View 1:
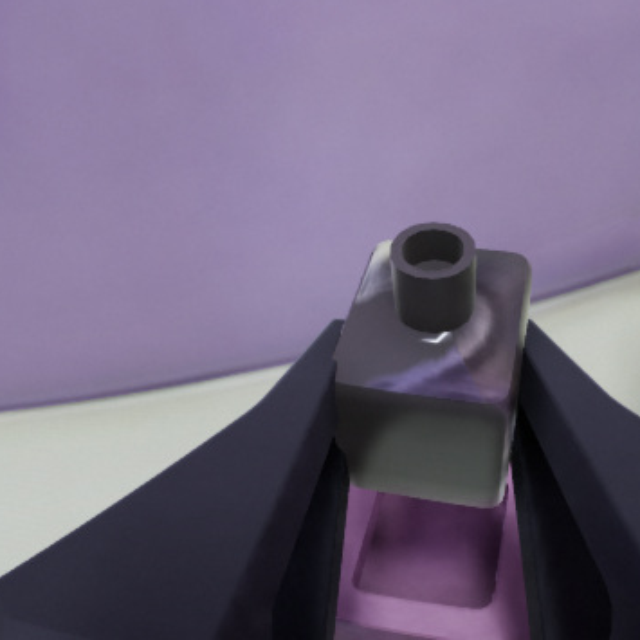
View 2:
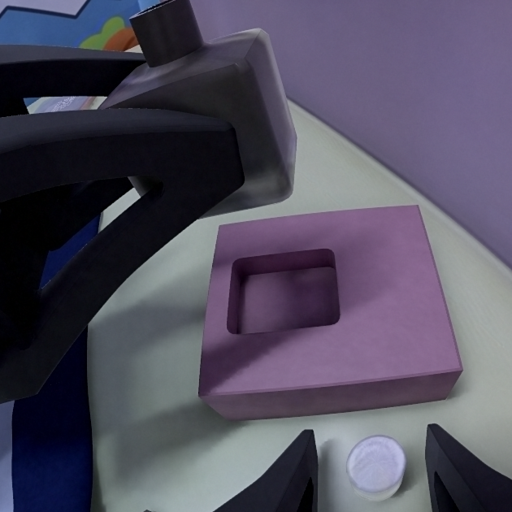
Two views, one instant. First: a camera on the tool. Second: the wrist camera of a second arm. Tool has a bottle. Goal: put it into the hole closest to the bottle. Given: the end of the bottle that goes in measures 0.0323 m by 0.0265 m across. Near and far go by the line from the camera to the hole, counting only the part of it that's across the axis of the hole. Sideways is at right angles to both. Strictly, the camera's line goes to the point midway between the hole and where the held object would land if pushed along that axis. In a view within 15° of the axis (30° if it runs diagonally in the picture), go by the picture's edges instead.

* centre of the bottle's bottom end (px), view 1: (438, 425)
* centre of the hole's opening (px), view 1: (434, 533)
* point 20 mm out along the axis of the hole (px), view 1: (436, 487)
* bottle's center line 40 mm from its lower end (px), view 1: (443, 260)
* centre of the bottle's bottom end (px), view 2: (230, 179)
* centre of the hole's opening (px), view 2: (281, 288)
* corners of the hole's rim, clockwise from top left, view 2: (232, 259), (334, 247), (341, 324), (225, 335)
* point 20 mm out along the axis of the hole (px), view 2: (269, 248)
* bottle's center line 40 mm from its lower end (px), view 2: (168, 19)
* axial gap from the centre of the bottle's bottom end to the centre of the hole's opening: 46.5 mm
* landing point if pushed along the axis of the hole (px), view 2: (269, 291)
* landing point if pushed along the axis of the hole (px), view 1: (433, 548)
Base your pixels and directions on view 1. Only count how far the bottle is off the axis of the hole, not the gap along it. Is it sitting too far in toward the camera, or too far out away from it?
Too far in toward the camera
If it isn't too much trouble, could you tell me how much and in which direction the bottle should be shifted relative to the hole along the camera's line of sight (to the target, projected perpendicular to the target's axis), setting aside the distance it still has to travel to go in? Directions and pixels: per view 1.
4.1 mm away from the camera
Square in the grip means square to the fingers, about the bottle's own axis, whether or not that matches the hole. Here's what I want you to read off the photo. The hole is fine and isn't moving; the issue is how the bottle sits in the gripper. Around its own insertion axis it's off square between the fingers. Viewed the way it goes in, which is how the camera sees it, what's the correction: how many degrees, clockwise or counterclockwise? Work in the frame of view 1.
12 degrees counterclockwise
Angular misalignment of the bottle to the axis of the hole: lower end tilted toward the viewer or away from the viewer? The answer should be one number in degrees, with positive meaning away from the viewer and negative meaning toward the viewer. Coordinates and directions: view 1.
4
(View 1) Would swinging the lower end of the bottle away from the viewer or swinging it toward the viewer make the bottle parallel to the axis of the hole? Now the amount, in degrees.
toward, 4 degrees
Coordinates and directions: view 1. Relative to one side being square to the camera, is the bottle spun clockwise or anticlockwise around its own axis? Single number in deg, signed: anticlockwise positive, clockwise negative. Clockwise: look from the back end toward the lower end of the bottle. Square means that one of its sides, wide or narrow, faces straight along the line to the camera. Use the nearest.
-9
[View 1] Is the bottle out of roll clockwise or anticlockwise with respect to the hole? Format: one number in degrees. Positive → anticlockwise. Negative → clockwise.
-1
